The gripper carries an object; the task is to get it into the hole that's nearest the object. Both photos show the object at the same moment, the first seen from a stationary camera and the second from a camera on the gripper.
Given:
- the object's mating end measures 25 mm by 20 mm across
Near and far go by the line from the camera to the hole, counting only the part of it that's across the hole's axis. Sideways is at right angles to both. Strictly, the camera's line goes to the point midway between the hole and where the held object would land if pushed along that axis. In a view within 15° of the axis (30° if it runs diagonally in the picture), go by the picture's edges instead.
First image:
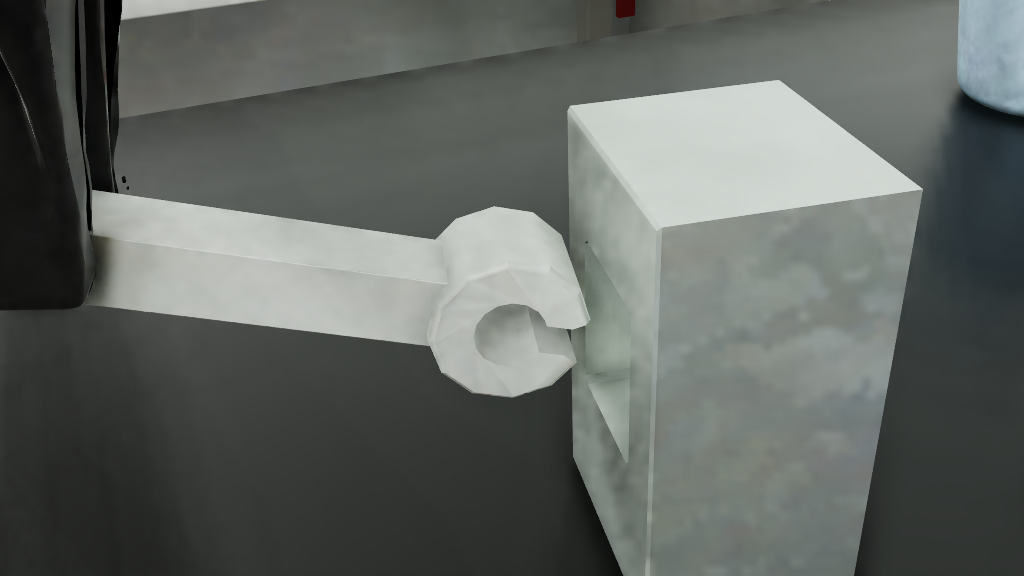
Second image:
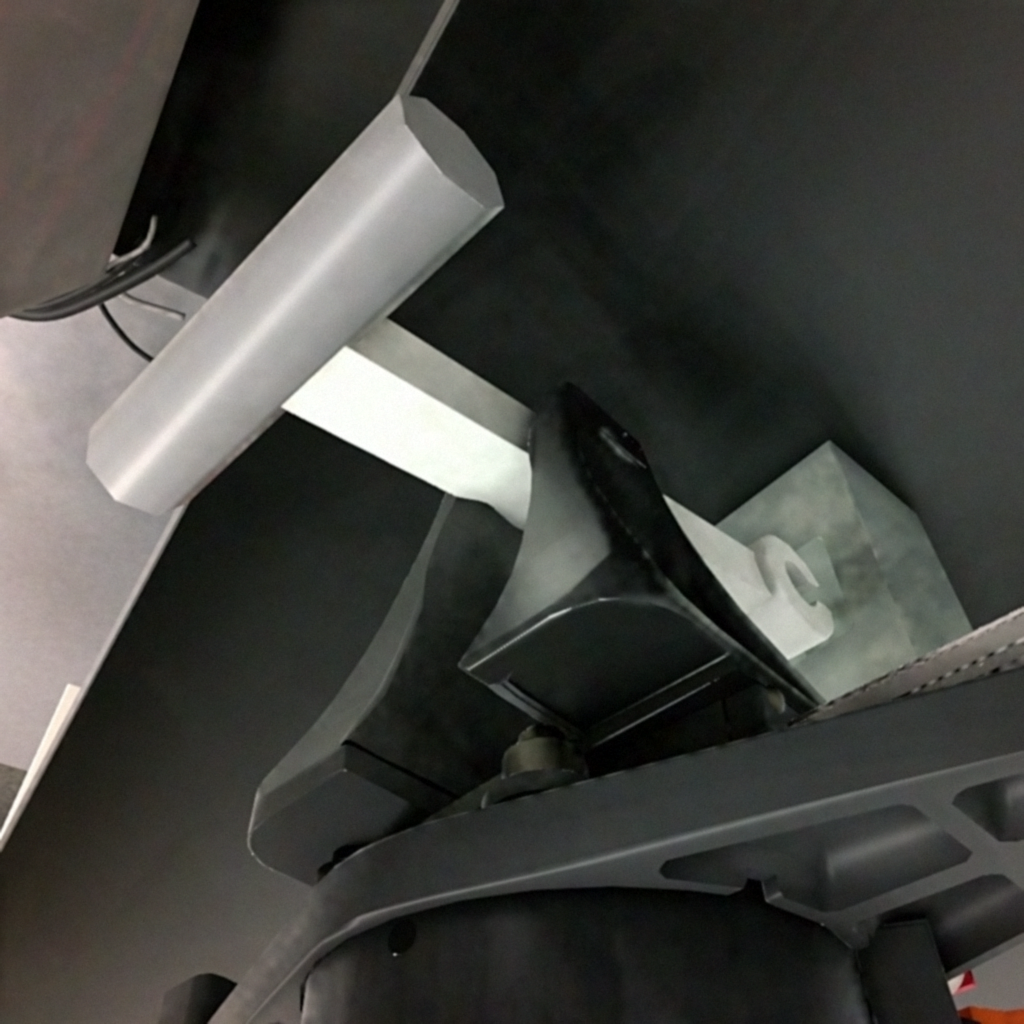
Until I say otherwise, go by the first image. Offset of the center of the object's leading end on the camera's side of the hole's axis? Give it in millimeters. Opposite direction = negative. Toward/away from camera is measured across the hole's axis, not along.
4.0
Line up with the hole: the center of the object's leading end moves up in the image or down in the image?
Down
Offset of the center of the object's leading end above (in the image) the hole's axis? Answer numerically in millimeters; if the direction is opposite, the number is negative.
7.5
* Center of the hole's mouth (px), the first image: [606, 350]
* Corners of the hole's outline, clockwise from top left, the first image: [584, 237], [631, 313], [628, 467], [585, 380]
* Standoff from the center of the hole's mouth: 5.4 mm
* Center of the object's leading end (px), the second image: [788, 621]
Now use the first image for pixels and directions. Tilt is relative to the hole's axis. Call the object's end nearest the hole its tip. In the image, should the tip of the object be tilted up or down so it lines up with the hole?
up
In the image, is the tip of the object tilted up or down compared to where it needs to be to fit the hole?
down
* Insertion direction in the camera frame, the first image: [0.98, -0.15, 0.16]
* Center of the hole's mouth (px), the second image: [792, 607]
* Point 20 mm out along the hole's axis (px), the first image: [491, 369]
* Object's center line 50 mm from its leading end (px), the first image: [267, 270]
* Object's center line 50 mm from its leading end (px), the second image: [663, 549]
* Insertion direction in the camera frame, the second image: [0.76, 0.50, 0.42]
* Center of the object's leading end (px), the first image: [573, 311]
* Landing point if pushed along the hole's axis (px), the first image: [604, 306]
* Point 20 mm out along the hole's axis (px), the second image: [736, 567]
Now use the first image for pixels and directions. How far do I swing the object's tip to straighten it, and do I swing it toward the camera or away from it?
4.9°, toward the camera
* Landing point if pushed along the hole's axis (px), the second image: [803, 631]
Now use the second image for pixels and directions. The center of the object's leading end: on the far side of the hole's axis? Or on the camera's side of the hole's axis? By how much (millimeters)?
Camera's side, 7.9 mm
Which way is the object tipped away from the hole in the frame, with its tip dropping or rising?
rising
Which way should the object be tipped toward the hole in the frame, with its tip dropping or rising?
dropping
